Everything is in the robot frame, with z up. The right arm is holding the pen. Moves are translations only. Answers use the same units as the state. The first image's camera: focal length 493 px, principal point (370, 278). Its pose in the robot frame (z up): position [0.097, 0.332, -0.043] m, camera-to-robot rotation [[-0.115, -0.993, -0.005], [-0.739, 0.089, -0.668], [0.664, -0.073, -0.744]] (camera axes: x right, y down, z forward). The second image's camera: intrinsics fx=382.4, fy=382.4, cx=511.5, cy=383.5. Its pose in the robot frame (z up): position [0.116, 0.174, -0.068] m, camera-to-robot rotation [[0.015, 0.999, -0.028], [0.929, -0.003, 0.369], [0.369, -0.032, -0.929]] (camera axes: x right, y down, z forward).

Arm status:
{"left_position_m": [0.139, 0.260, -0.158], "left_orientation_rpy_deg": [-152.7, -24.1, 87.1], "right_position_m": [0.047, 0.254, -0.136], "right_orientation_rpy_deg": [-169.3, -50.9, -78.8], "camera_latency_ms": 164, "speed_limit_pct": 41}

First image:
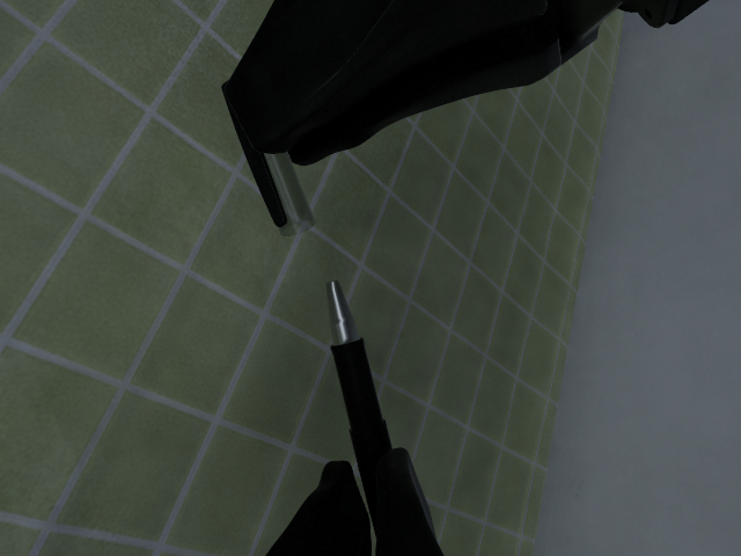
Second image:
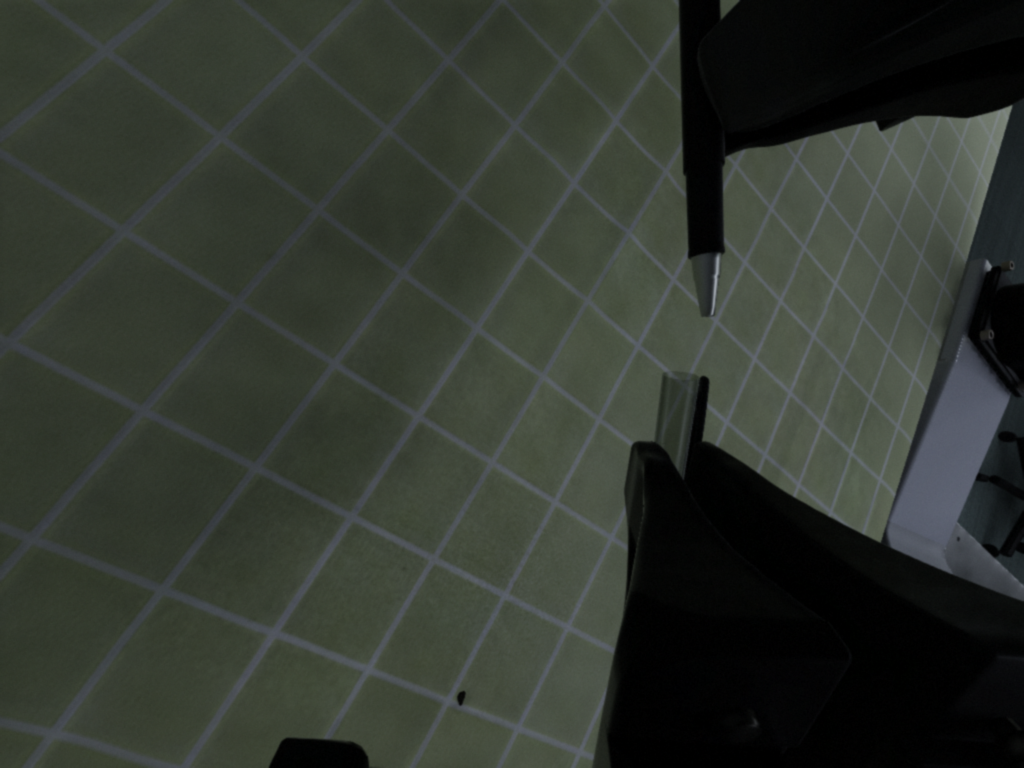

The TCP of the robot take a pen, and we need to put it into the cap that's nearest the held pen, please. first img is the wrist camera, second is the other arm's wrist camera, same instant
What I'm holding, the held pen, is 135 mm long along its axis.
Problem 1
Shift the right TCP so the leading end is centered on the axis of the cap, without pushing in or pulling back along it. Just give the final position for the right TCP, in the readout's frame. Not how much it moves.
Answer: [0.045, 0.253, -0.141]
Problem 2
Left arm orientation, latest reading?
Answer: [-152.7, -24.1, 87.1]
